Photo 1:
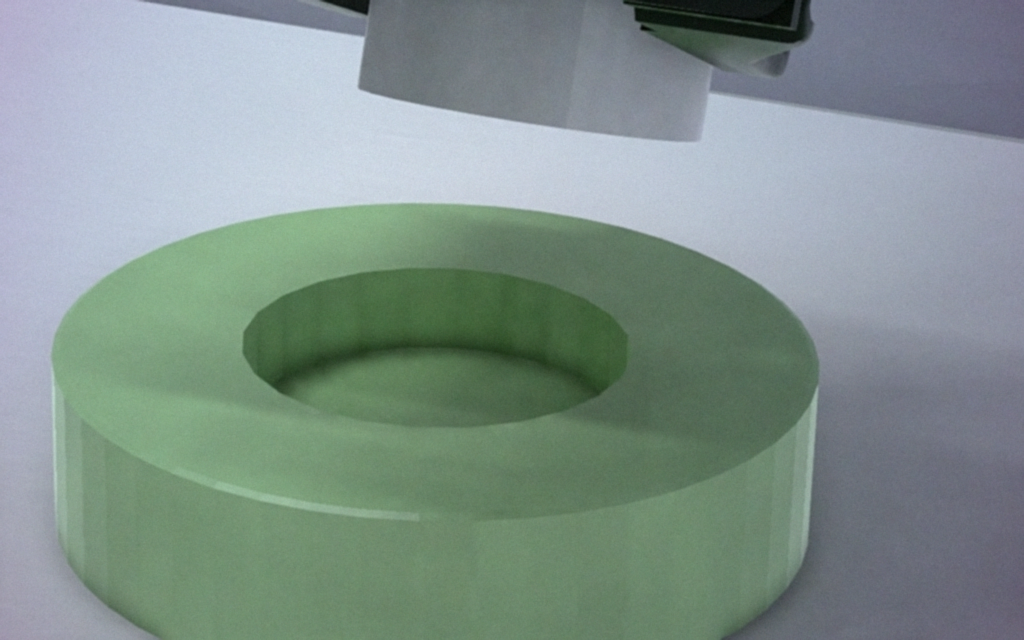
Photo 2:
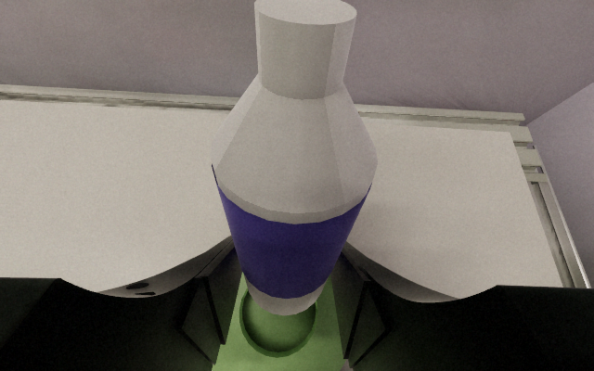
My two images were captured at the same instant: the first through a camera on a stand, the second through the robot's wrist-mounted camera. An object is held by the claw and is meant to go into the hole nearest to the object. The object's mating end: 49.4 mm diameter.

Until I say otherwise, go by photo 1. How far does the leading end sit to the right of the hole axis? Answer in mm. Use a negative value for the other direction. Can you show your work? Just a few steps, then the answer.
Leading end at [528, 113], hole at [436, 344]
Gap along the axis ≈ 26.6 mm
Pushed straight in, it lands at [523, 284]
Its miss has a component of 85.0 px to the right
Scale that way ≈ 6.98 px/mm
Offset = 85.0 / 6.98 = 12.2 mm
=> 12.2
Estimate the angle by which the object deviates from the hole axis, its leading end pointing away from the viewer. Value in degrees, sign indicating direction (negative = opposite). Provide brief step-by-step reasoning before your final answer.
If it were straight, the object would be seen about 69° from end-on
It's seen about 87° from end-on
Its rear end leans 87 - 69 = 18° away from the viewer, so its leading end points toward the viewer
=> -18
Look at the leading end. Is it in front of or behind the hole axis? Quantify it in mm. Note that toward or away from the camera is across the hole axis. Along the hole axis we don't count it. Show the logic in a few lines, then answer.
Leading end at [528, 113], hole at [436, 344]
Gap along the axis ≈ 26.6 mm
Pushed straight in, it lands at [523, 284]
Its miss has a component of 62.0 px away from the viewer
Scale that way ≈ 2.81 px/mm
Offset = 62.0 / 2.81 = 22.1 mm
=> Behind, 22.1 mm
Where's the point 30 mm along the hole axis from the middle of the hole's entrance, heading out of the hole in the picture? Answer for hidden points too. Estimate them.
[441, 144]
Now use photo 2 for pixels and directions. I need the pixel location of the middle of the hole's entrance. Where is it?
[278, 311]
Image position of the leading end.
[285, 271]
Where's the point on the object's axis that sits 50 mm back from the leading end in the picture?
[288, 233]
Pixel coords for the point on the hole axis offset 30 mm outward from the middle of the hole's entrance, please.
[277, 317]
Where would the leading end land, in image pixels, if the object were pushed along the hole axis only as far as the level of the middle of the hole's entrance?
[285, 273]
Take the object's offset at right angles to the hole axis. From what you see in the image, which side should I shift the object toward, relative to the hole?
The left
